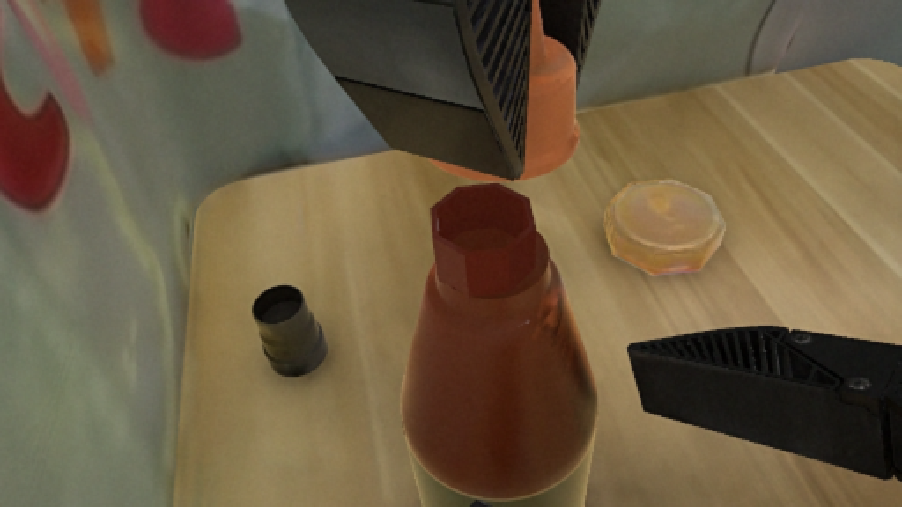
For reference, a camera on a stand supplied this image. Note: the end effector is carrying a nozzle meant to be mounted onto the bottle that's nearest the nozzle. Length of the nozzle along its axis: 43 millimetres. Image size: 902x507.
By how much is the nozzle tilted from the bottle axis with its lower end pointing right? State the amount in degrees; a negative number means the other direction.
-2
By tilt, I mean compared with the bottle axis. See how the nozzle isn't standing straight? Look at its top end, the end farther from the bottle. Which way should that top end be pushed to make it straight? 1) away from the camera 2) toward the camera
2
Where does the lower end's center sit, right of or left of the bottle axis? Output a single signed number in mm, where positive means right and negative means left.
4
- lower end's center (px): [498, 138]
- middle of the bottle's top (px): [481, 217]
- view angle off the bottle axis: 47°
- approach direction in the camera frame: [0.08, 0.69, 0.72]
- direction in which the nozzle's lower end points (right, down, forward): [0.03, 0.75, 0.66]
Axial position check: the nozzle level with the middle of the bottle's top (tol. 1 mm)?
no
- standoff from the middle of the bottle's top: 22 mm
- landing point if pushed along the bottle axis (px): [500, 217]
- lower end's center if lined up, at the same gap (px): [477, 138]
